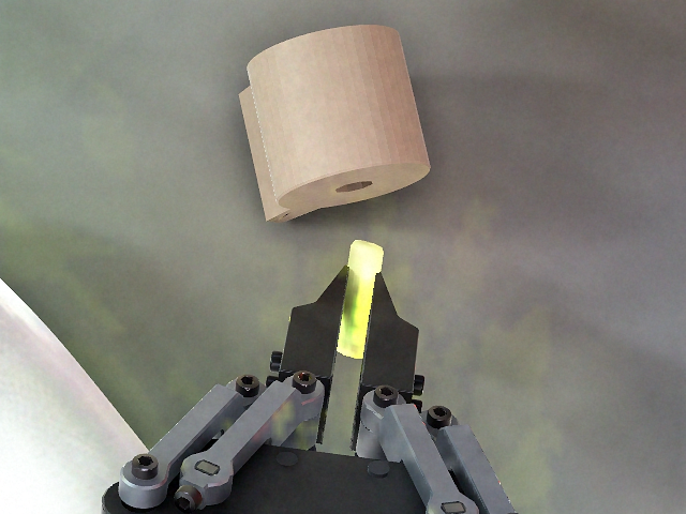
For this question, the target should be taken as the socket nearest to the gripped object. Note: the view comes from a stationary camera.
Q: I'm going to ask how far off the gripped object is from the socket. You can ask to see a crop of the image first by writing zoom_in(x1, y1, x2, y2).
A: zoom_in(280, 150, 500, 370)
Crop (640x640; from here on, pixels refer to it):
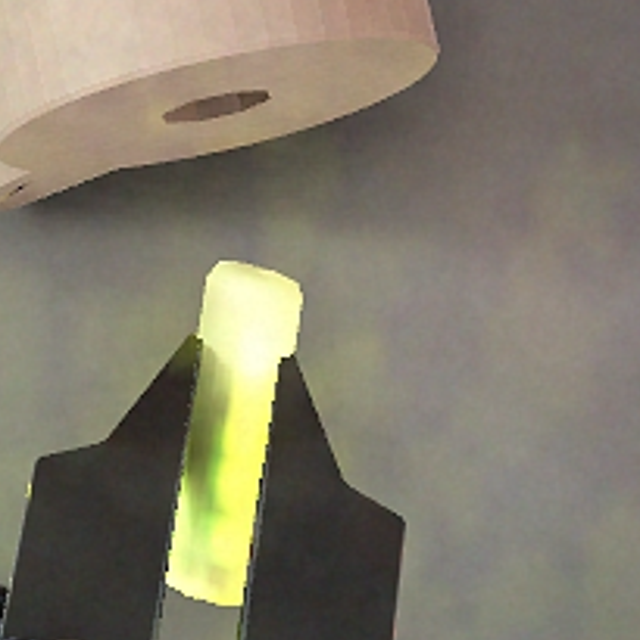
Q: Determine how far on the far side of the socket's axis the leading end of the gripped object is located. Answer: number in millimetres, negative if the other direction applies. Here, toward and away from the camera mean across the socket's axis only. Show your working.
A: Leading end at x=254, y=266, socket at x=215, y=106
Gap along the axis ≈ 16.2 mm
Pushed straight in, it lands at x=215, y=92
Its miss has a component of 14.3 px to the near side
Scale that way ≈ 2.27 px/mm
Offset = 14.3 / 2.27 = 6.3 mm
Answer: -6.3
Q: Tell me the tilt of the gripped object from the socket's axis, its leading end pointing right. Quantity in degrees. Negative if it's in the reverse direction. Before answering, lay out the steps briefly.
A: Leading end at x=254, y=266
20 mm back along its center line: x=221, y=487
If it were straight, that would be at x=304, y=483
The difference has a component of 82.1 px left
At about 11.3 px/mm, that's 82.1 / 11.3 = 7.3 mm
Its back end leans asin(7.3 / 20) = 21° that way, so its leading end points right
Answer: 21
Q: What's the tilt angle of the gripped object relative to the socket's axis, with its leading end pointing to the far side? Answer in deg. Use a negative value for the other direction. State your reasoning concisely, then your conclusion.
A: If it were straight, the gripped object would be seen about 80° from end-on
It's seen about 94° from end-on
Its back end leans 94 - 80 = 14° to the far side, so its leading end points to the near side
Answer: -14
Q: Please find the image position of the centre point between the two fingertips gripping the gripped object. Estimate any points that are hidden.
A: x=240, y=350
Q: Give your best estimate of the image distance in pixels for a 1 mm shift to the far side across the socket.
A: 2.2
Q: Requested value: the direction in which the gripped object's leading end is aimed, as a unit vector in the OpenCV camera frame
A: [0.15, -0.99, -0.07]
